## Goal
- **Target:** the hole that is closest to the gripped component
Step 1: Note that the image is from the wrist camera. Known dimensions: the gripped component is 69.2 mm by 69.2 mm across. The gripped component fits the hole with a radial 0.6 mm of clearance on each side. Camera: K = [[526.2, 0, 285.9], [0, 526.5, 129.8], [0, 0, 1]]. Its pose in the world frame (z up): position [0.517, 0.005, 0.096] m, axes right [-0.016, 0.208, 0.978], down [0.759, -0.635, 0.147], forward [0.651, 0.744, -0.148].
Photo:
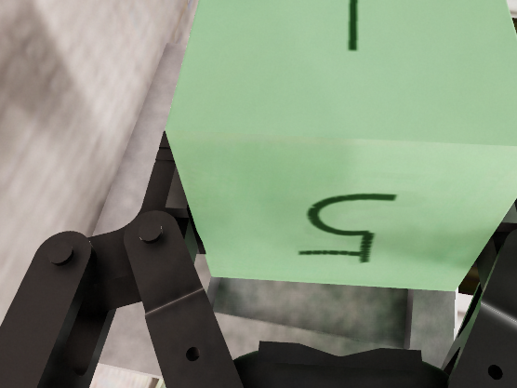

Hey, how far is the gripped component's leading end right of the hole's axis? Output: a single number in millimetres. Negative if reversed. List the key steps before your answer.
Leading end at (333, 181), hole at (319, 229)
Gap along the axis ≈ 30.1 mm
Pushed straight in, it lands at (331, 214)
Its miss has a component of 11.5 px right
Scale that way ≈ 2.71 px/mm
Offset = 11.5 / 2.71 = 4.2 mm
Answer: 4.2
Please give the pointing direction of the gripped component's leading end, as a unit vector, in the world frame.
[0.98, 0.21, -0.02]
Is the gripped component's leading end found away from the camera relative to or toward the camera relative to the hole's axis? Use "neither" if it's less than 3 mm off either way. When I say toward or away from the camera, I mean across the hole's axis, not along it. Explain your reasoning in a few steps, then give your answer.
Leading end at (333, 181), hole at (319, 229)
Gap along the axis ≈ 30.1 mm
Pushed straight in, it lands at (331, 214)
Its miss has a component of 15.3 px away from the camera
Scale that way ≈ 2.58 px/mm
Offset = 15.3 / 2.58 = 5.9 mm
Answer: Away
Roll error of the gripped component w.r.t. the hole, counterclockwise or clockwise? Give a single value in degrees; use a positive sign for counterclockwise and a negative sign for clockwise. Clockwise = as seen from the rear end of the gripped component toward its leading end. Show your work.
Across its leading end, its midline runs from (227, 175) to (441, 186)
Matched to the hole, that would run from (229, 164) to (442, 198)
So it's rolled about 7° counterclockwise
Answer: 7
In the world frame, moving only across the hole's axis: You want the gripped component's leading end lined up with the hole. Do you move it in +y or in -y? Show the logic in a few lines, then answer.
Move right ≈ -4.2 mm, along [-0.05, 0.13, 0.99]
Move away from the camera ≈ -5.9 mm, along [-0.33, 0.93, -0.14]
y: -4.2 × 0.13 + -5.9 × 0.93 = -6.0 mm
Answer: -y
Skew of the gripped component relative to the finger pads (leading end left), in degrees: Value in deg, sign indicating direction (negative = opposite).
0
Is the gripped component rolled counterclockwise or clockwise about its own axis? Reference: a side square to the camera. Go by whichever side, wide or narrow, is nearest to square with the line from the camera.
Counterclockwise
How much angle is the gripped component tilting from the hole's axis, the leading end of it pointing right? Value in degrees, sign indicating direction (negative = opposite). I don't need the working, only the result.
-2
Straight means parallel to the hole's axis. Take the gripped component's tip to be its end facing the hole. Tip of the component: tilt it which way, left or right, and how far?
2° to the right
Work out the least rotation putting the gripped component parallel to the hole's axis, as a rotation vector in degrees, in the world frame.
[0, -1, 8]
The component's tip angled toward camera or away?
toward
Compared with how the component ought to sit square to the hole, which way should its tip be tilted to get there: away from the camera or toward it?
Away from the camera
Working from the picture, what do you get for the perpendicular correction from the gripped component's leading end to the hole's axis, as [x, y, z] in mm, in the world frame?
[2.2, -6.1, -3.4]
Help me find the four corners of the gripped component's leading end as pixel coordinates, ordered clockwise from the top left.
(239, 95), (431, 104), (455, 292), (210, 277)
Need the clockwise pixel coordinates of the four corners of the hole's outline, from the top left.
(248, 134), (423, 159), (409, 349), (202, 309)
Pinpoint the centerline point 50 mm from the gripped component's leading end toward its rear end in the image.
(345, 73)
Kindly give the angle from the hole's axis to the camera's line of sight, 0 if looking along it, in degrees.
19 degrees
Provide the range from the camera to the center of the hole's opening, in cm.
19.7 cm
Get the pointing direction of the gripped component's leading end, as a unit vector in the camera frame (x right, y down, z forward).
[0.01, 0.61, 0.79]
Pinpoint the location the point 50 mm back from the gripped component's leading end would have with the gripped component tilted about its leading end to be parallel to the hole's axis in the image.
(338, 94)
